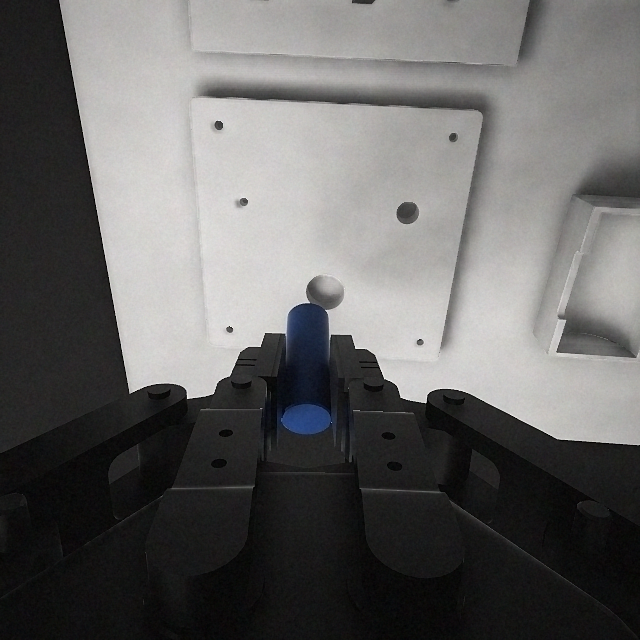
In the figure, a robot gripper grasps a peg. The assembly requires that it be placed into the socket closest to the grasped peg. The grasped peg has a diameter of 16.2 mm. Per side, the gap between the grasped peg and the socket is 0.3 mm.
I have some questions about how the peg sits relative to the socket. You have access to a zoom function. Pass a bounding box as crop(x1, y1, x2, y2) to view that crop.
crop(210, 240, 420, 450)
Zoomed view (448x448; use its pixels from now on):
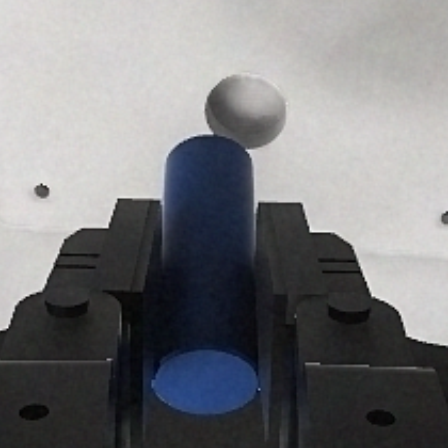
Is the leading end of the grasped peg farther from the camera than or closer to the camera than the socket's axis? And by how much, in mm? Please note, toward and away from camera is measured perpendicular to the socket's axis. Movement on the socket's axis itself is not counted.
closer, 1 mm
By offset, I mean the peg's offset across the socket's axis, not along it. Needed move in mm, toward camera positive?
-1 mm
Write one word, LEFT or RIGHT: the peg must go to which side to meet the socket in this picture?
RIGHT
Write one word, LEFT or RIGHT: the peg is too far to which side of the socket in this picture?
LEFT
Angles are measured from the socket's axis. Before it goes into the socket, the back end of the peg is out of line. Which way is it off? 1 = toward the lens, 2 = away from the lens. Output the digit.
2
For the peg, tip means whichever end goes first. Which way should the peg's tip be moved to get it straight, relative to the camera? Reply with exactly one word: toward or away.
away
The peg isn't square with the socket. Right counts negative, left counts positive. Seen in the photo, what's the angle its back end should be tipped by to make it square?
6°
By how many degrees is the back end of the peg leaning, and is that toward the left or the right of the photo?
6°, toward the right.
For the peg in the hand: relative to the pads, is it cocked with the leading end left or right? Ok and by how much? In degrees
0 deg
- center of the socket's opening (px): (246, 112)
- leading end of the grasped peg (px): (209, 167)
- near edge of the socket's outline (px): (252, 74)
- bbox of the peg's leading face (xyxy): [165, 133, 252, 199]
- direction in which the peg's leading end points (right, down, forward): [-0.01, -0.65, 0.76]
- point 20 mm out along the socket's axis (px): (240, 154)
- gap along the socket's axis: 29 mm
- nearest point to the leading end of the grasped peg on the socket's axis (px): (237, 177)
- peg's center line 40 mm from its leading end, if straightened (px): (186, 290)
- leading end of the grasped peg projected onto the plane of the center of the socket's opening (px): (220, 103)
